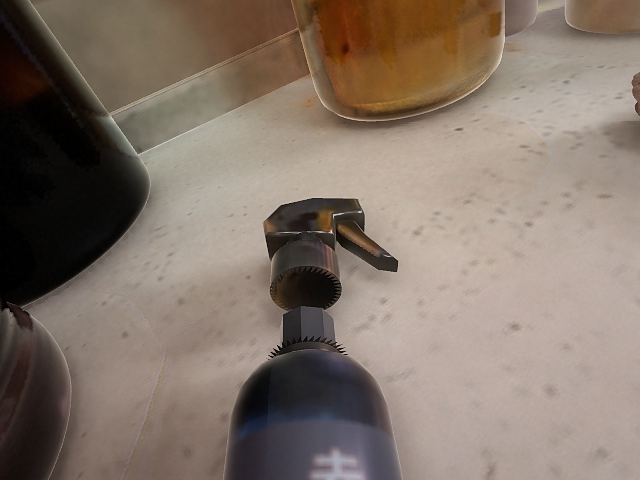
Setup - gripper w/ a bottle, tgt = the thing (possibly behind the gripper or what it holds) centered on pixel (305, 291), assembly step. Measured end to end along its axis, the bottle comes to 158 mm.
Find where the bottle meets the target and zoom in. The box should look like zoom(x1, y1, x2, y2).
zoom(120, 160, 440, 480)
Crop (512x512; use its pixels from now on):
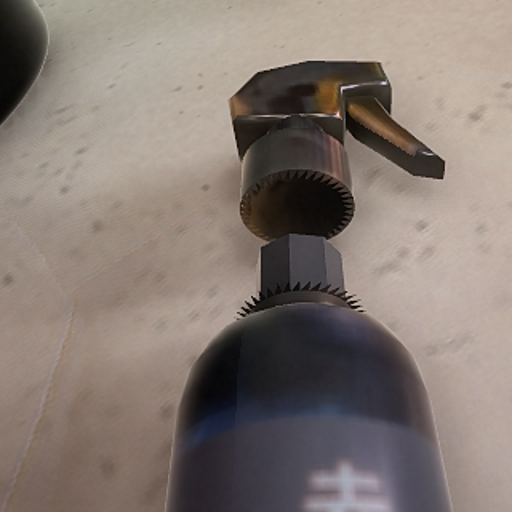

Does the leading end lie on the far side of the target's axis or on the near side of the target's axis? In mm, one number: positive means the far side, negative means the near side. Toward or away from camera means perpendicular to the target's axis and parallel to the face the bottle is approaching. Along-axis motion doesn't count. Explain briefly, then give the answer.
Leading end at [298, 260], target at [297, 210]
Gap along the axis ≈ 14.5 mm
Pushed straight in, it lands at [297, 214]
Its miss has a component of 4.0 px to the far side
Scale that way ≈ 2.58 px/mm
Offset = 4.0 / 2.58 = 1.6 mm
So: 1.6
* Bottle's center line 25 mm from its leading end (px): [302, 357]
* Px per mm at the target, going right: 3.9
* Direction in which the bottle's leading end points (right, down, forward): [-0.06, -0.65, 0.75]
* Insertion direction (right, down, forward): [-0.05, -0.66, 0.75]
